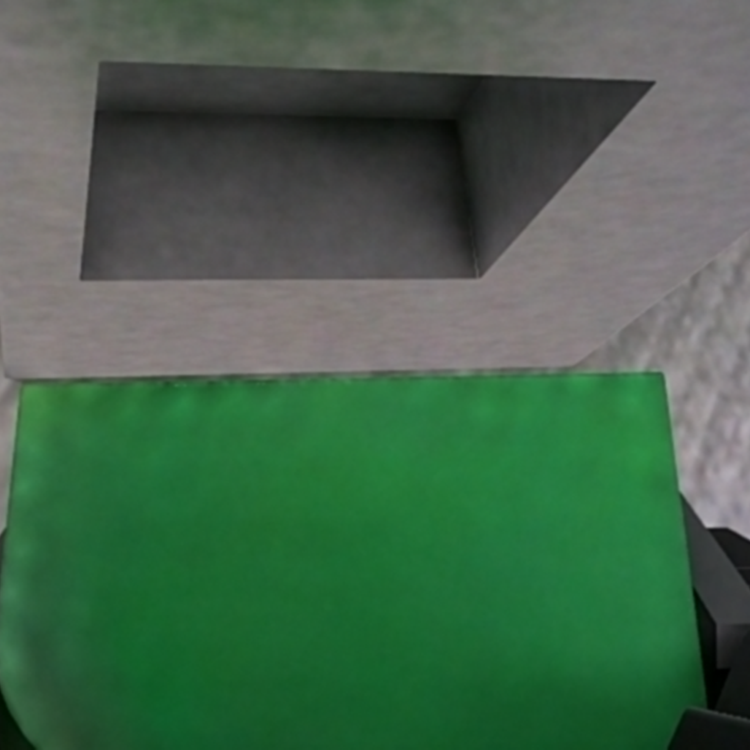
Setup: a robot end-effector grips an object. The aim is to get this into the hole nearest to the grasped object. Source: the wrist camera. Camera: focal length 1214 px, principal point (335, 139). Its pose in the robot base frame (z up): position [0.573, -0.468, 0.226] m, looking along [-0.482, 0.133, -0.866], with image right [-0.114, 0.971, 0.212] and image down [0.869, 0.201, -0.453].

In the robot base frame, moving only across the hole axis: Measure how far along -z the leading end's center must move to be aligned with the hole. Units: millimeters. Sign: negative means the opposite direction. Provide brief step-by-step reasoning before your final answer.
Move right ≈ 0.6 mm, along [-0.20, 0.95, 0.24]
Move farther from the camera ≈ -0.4 mm, along [-0.05, 0.24, -0.97]
z: 0.6 × 0.24 + -0.4 × -0.97 = 0.5 mm
So: -0.5
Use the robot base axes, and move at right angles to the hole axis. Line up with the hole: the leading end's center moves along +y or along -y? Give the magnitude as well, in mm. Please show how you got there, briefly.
Move right ≈ 0.6 mm, along [-0.20, 0.95, 0.24]
Move farther from the camera ≈ -0.4 mm, along [-0.05, 0.24, -0.97]
y: 0.6 × 0.95 + -0.4 × 0.24 = 0.5 mm
So: +y, 0.5 mm
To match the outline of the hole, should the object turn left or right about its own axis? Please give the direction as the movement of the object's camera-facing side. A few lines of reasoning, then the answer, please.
Across its leading end, its midline runs from (91, 449) to (610, 440)
Matched to the hole, that would run from (85, 435) to (592, 453)
So it's rolled about 15° left
So: right
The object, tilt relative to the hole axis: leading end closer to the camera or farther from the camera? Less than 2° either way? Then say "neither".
neither
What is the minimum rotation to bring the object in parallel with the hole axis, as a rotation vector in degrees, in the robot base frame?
[0, -2, 4]
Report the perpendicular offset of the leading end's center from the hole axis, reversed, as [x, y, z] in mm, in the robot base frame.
[-0.1, 0.5, 0.6]
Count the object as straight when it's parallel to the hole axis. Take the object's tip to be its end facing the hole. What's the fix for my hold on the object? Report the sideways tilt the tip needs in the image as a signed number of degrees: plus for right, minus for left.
-4°
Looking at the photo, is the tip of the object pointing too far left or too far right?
It's pointing too far right.
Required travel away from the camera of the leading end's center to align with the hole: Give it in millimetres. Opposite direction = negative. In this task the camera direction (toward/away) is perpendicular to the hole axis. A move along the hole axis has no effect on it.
-0.4
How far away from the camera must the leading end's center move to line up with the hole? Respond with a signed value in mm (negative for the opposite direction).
-0.4
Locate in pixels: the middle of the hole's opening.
(331, 193)
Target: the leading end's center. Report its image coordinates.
(349, 444)
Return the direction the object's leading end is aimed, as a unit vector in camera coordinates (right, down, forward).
[-0.01, -0.90, 0.43]
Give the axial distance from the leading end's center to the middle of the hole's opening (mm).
32.9 mm
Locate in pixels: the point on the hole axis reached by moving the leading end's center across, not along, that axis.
(354, 443)
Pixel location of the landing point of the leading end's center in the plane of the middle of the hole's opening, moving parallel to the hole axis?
(327, 195)
